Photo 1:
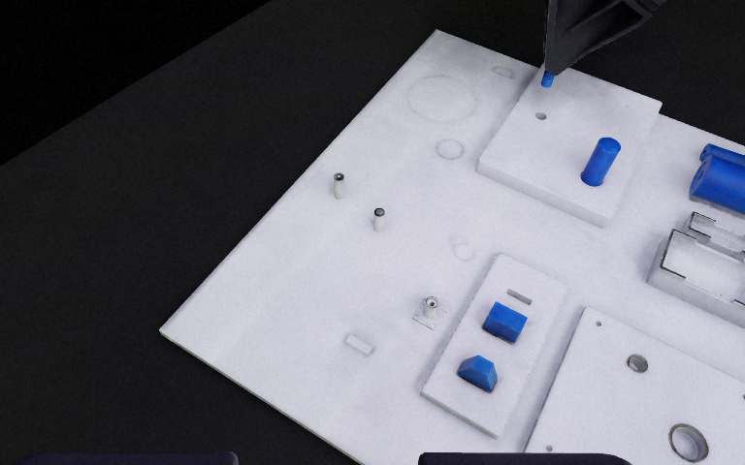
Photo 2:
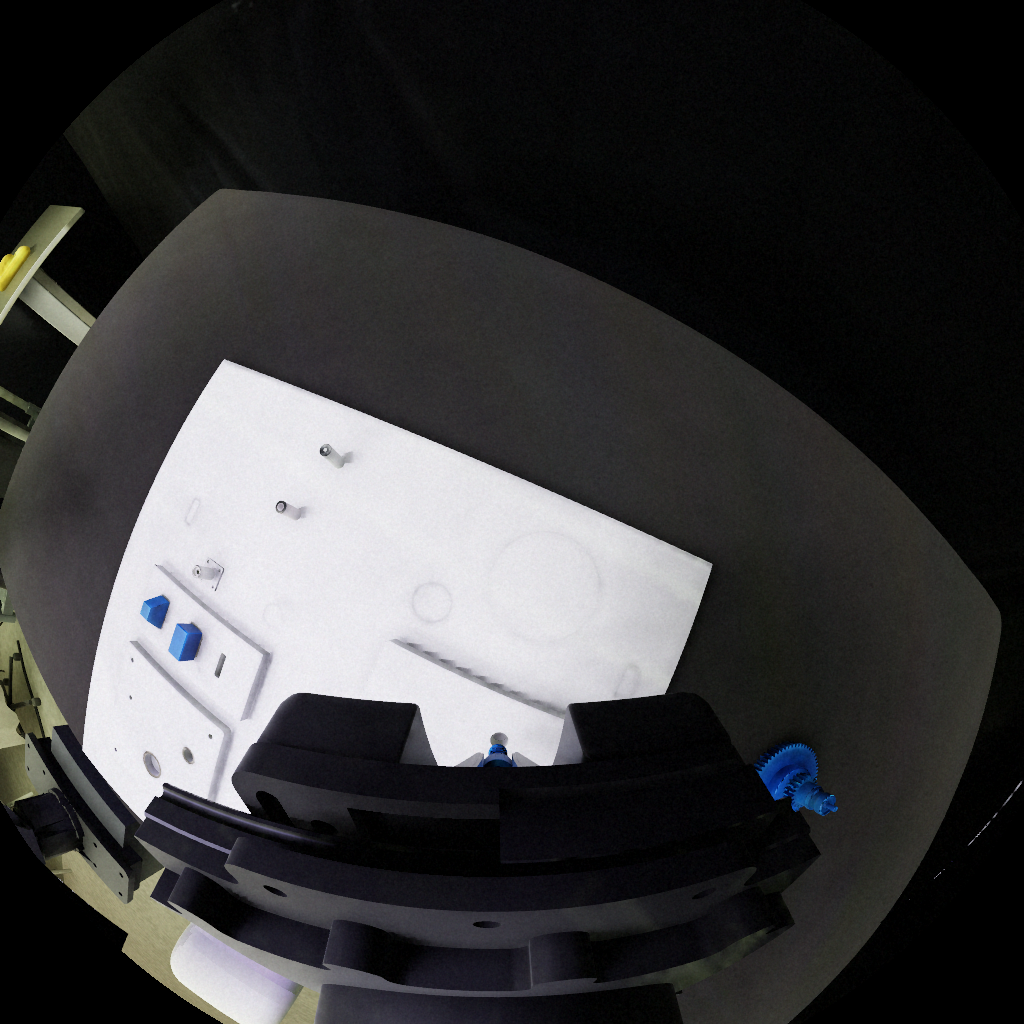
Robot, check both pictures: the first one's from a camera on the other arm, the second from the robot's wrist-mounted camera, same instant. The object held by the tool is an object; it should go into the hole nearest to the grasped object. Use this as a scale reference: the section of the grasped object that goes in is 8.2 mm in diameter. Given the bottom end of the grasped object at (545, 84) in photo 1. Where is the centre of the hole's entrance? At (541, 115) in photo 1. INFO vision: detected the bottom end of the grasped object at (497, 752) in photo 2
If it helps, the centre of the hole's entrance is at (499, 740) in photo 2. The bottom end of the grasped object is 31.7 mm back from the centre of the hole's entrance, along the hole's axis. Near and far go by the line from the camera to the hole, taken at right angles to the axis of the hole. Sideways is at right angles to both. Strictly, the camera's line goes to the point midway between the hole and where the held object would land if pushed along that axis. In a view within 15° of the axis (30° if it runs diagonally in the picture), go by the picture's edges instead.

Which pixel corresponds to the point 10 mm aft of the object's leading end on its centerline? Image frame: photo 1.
(549, 74)

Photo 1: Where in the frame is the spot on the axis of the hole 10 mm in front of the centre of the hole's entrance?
(544, 106)

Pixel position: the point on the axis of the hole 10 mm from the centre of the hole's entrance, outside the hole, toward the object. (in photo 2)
(499, 746)

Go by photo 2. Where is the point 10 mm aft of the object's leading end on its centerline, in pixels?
(497, 759)

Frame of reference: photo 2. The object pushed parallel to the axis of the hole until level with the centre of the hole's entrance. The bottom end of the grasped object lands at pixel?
(499, 731)

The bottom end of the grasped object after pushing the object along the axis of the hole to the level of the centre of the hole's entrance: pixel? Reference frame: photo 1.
(534, 115)

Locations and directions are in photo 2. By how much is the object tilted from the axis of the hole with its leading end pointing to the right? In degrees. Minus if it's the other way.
0
